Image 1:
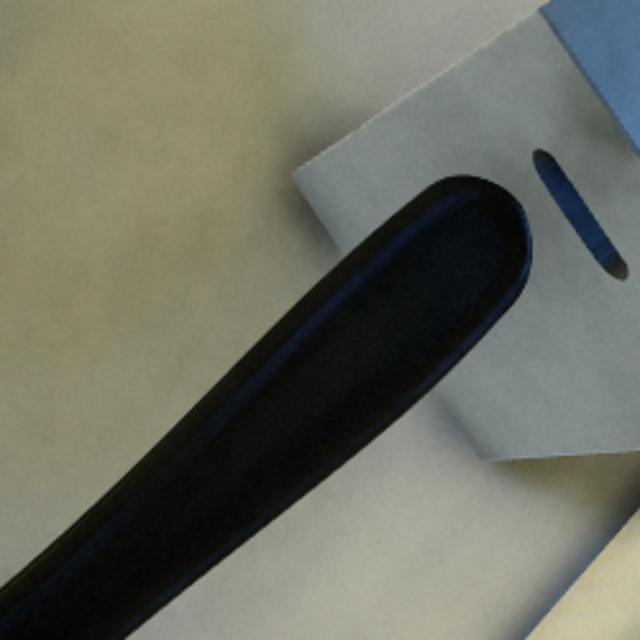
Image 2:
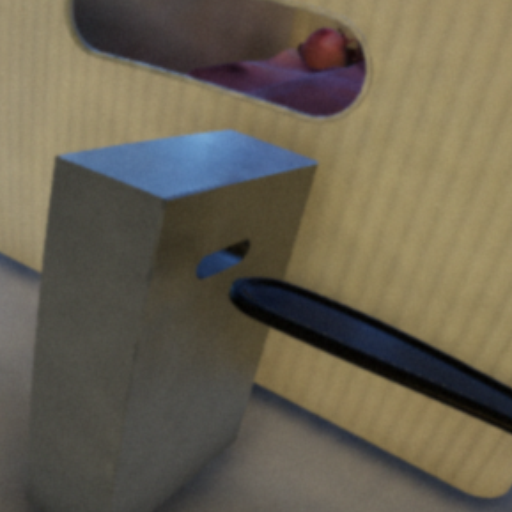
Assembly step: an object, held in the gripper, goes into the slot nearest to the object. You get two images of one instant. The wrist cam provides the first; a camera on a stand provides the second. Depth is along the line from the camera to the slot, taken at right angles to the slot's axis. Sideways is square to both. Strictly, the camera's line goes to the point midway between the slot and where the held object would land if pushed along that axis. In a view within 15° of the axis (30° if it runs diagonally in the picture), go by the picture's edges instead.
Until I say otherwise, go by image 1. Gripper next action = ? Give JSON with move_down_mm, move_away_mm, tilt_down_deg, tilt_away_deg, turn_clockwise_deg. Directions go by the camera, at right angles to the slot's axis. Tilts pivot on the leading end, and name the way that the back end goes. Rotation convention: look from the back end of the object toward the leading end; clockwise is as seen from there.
{"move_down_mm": 6.9, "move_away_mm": 0.2, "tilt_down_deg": -3, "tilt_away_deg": -1, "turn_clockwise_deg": 0}
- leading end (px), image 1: [514, 202]
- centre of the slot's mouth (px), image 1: [578, 215]
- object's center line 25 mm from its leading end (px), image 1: [390, 316]
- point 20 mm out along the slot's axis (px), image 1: [482, 296]
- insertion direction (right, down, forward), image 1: [0.72, -0.46, 0.53]
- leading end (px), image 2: [234, 284]
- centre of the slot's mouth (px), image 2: [224, 259]
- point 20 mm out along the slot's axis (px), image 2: [305, 297]
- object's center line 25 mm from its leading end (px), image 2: [345, 335]
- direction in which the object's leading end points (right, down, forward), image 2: [-0.86, -0.44, 0.27]
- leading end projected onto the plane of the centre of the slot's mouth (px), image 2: [206, 271]
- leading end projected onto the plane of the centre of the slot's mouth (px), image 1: [547, 176]
